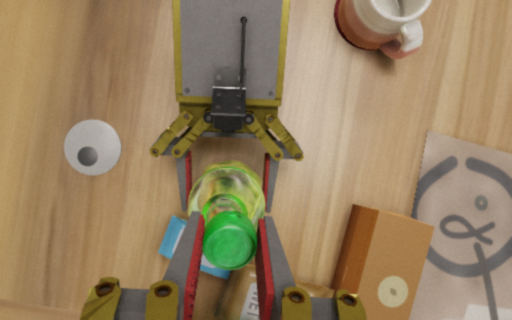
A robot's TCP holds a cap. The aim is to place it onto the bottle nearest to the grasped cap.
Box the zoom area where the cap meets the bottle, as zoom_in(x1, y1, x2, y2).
zoom_in(190, 170, 290, 270)
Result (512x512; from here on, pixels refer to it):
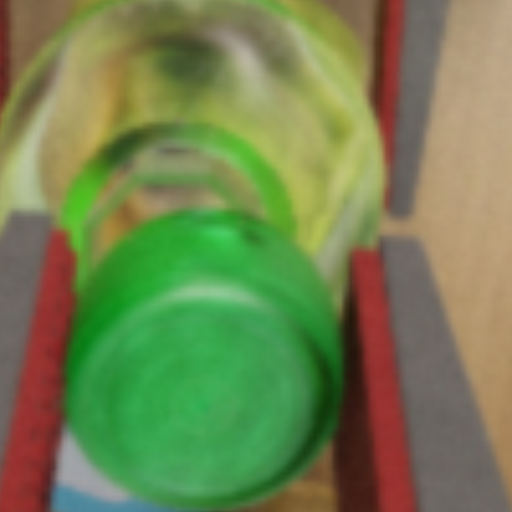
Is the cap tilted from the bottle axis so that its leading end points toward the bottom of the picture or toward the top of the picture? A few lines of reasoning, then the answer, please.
Leading end at [205, 316]
10 mm back along its center line: [204, 366]
If it were straight, that would be at [203, 339]
The difference has a component of 28.5 px toward the bottom of the picture
At about 9.27 px/mm, that's 28.5 / 9.27 = 3.1 mm
Its back end leans asin(3.1 / 10) = 18° that way, so its leading end points toward the top of the picture
=> Up
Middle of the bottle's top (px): [173, 260]
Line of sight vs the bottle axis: 12°
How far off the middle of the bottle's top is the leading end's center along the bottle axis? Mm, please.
Unclear from nearly end-on: roughly 20 to 43 mm. A look from the side would settle it.
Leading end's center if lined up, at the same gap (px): [163, 310]
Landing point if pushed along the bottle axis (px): [210, 266]
